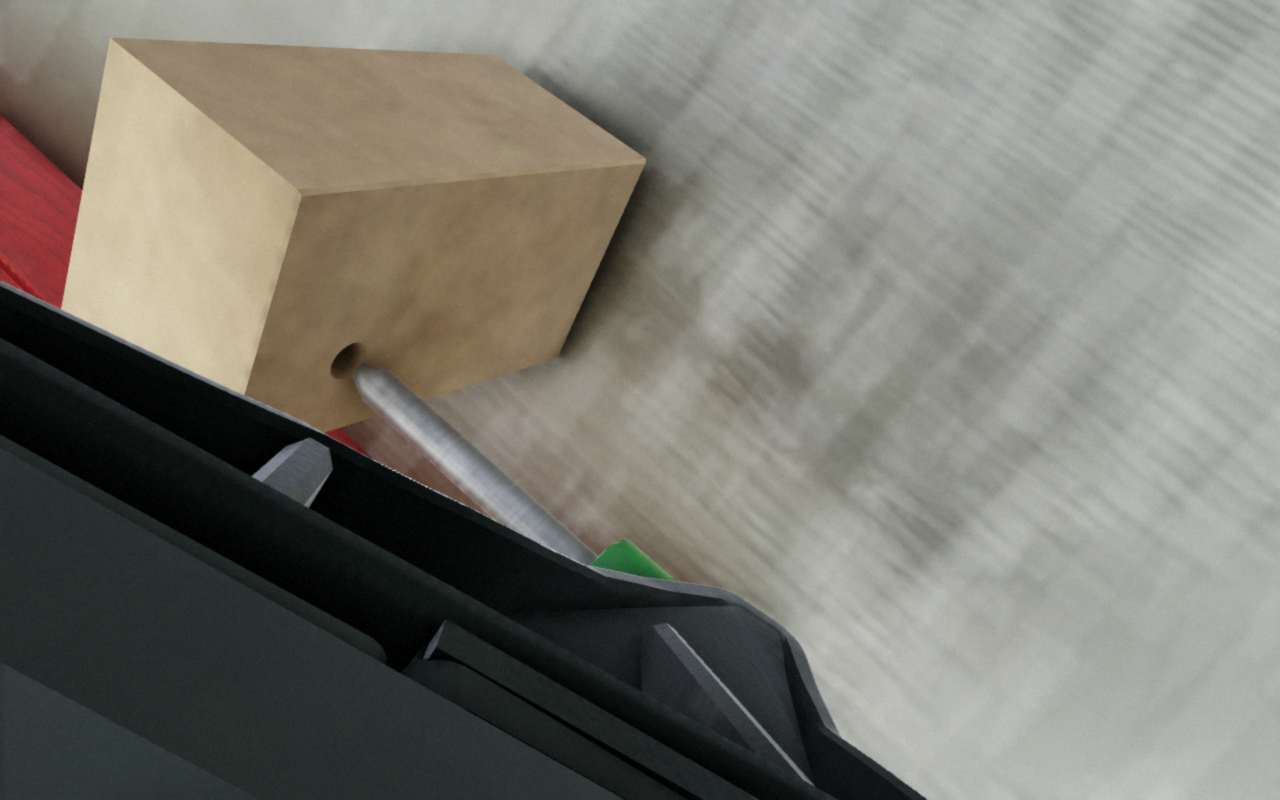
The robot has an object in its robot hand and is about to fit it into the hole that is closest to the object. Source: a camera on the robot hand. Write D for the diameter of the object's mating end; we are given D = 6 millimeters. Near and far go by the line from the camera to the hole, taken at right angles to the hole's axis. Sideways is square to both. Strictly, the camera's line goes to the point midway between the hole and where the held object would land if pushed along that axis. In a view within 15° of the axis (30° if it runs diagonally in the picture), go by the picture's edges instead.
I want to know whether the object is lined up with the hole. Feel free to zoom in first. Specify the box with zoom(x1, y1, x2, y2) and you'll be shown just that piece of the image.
zoom(330, 300, 550, 520)
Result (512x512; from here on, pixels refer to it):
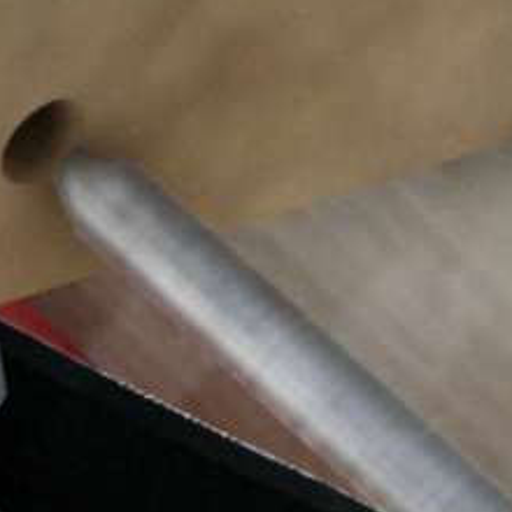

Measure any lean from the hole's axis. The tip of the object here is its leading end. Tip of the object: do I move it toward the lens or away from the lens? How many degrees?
Away from the lens, 3°

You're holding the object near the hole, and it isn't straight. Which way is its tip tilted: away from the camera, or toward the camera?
toward

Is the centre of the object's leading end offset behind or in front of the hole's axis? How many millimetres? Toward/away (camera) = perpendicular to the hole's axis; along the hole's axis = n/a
3.3 mm behind

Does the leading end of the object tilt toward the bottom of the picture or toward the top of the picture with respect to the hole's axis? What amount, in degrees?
1 degree up

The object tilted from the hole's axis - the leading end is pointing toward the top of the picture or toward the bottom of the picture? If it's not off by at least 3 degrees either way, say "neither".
neither

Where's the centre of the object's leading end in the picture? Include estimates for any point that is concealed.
x=68, y=162

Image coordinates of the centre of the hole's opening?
x=43, y=141

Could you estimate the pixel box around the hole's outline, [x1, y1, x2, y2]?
[1, 98, 84, 184]

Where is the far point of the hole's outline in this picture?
x=64, y=159

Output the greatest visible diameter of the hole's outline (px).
106

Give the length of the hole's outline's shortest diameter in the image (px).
57

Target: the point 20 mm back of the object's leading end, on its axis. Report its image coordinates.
x=281, y=354

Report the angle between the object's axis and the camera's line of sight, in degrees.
62

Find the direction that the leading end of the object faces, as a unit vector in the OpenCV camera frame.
[-0.74, -0.61, 0.28]

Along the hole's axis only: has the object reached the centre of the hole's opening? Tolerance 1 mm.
yes

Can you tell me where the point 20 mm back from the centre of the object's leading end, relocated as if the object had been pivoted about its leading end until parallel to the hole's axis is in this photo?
x=278, y=346

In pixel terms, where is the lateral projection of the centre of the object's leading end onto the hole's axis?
x=47, y=145

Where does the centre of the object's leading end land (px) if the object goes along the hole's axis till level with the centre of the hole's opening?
x=63, y=159
